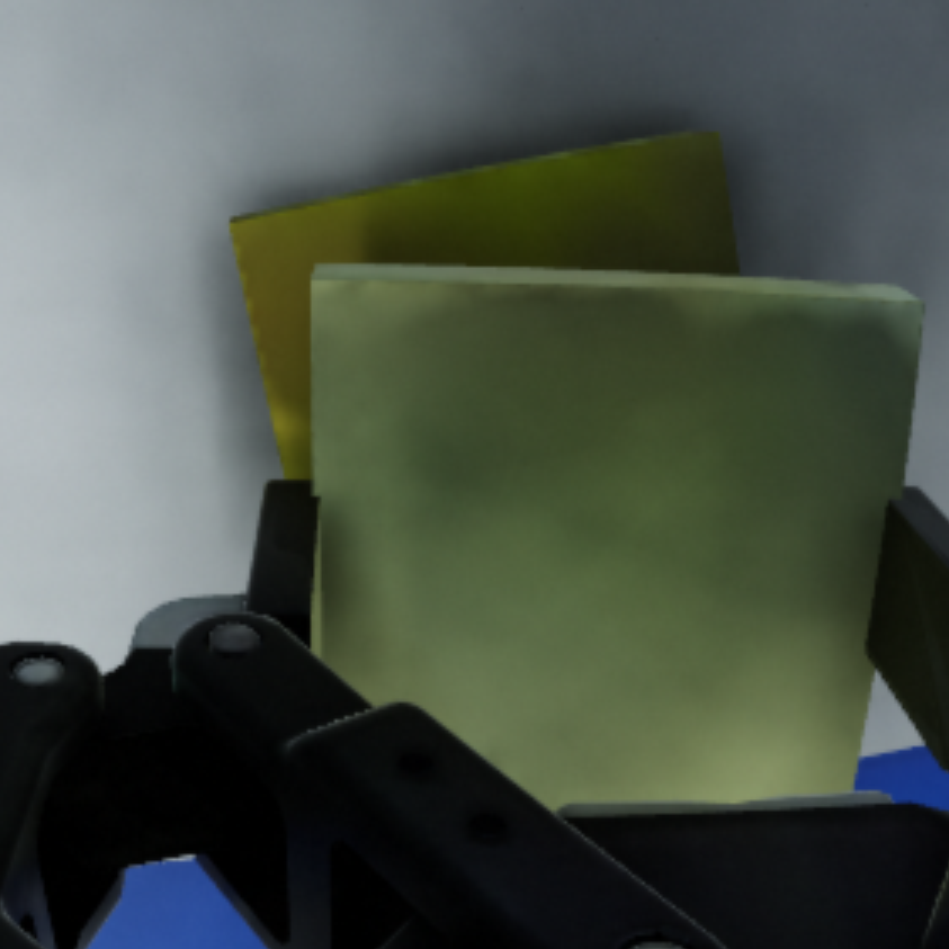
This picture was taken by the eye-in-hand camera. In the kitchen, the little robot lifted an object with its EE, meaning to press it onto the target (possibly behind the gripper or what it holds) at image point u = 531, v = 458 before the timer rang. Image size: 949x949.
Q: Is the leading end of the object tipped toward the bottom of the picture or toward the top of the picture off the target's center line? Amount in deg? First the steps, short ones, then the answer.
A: Leading end at [603, 552]
10 mm back along its center line: [616, 581]
If it were straight, that would be at [623, 577]
The difference has a component of 3.9 px toward the bottom of the picture
At about 7.42 px/mm, that's 3.9 / 7.42 = 0.5 mm
Its back end leans asin(0.5 / 10) = 3° that way, so its leading end points toward the top of the picture
=> up, 3°

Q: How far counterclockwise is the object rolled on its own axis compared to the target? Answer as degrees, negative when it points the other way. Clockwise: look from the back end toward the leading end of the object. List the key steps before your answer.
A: Across its leading end, its midline runs from [314, 549] to [869, 554]
Matched to the target, that would run from [321, 603] to [872, 500]
So it's rolled about 12° clockwise
=> -12

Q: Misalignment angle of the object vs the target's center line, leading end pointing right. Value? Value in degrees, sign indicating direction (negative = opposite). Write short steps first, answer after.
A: Leading end at [603, 552]
10 mm back along its center line: [616, 581]
If it were straight, that would be at [623, 577]
The difference has a component of 7.0 px left
At about 7.51 px/mm, that's 7.0 / 7.51 = 0.9 mm
Its back end leans asin(0.9 / 10) = 5° that way, so its leading end points right
=> 5

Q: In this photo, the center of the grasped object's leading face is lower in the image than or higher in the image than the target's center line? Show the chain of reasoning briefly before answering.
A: Leading end at [603, 552], target at [531, 458]
Gap along the axis ≈ 31.4 mm
Pushed straight on, it lands at [550, 489]
Its miss has a component of 31.1 px toward the bottom of the picture
Scale that way ≈ 6.17 px/mm
Offset = 31.1 / 6.17 = 5.0 mm
=> lower

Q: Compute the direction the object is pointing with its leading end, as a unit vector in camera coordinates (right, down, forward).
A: [-0.01, -0.34, 0.94]

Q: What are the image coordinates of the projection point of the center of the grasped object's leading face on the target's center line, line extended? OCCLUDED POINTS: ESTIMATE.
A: [581, 517]
